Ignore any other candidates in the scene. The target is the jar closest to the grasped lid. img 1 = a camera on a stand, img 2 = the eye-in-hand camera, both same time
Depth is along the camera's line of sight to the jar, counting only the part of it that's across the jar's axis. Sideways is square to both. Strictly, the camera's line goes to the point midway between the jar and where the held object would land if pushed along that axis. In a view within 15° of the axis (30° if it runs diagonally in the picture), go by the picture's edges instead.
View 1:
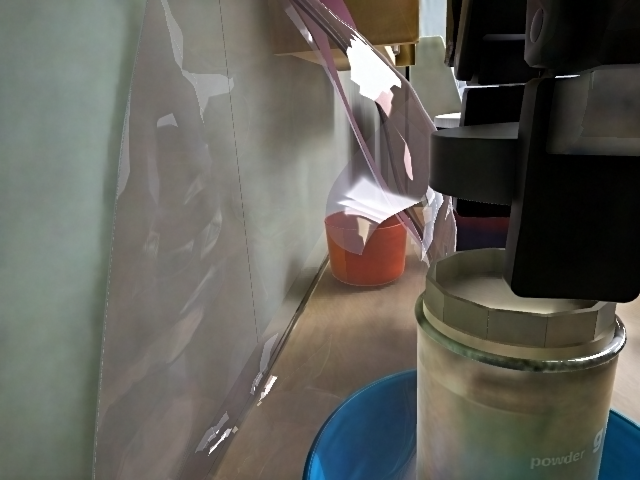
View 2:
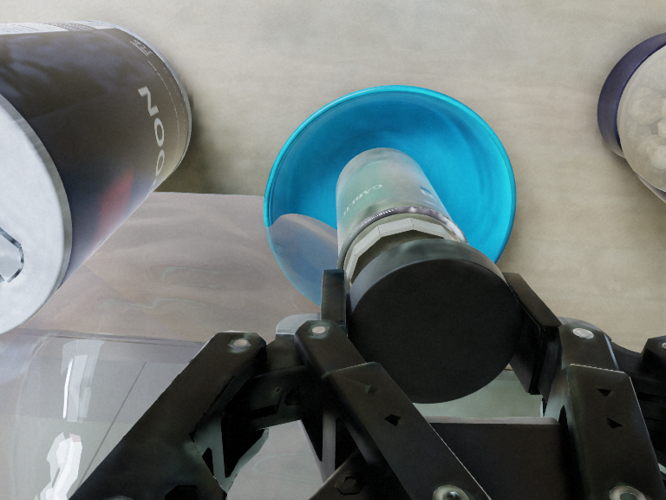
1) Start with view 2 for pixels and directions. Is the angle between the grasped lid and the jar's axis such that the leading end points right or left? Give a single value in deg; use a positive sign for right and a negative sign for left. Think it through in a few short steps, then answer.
Leading end at x=426, y=313
10 mm back along its center line: x=432, y=331
If it were straight, that would be at x=432, y=331
The difference has a component of 0.1 px left
At about 3.52 px/mm, that's 0.1 / 3.52 = 0.0 mm
Its tail end leans asin(0.0 / 10) = 0° that way
Answer: 0
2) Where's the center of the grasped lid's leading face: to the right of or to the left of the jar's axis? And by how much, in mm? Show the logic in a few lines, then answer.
Leading end at x=426, y=313, jar at x=408, y=284
Gap along the axis ≈ 24.3 mm
Pushed straight on, it lands at x=414, y=275
Its miss has a component of 7.6 px right
Scale that way ≈ 2.89 px/mm
Offset = 7.6 / 2.89 = 2.6 mm
Answer: 2.6 mm right
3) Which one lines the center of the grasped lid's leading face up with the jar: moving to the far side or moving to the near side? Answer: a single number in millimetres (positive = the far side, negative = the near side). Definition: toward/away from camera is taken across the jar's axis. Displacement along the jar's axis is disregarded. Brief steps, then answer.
View 2: leading end at x=426, y=313, jar at x=408, y=284
View 1: leading end at x=538, y=182, jar at x=513, y=275
Let g be the gap along the axis, d the offset away from view 2's camera, and s the offset to the right in view 2
s ≈ 2.6 mm
In view 2 it looks 9.9 mm out along the axis: 0.5 g + 0.87 d - 0.01 s = 9.9
In view 1 it looks 22.3 mm out along the axis: 0.93 g - 0.23 d - 0.29 s = 22.3
Solving: g = 24.2 mm, d = -2.5 mm
Answer: 2.5
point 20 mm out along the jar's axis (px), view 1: x=520, y=199
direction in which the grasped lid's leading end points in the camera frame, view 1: [0.07, 0.95, 0.30]
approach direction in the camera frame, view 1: [0.06, 0.95, 0.30]
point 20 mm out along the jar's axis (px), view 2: x=418, y=314
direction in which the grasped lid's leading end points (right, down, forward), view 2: [-0.01, -0.43, 0.90]
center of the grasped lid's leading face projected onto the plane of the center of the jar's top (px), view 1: x=529, y=278
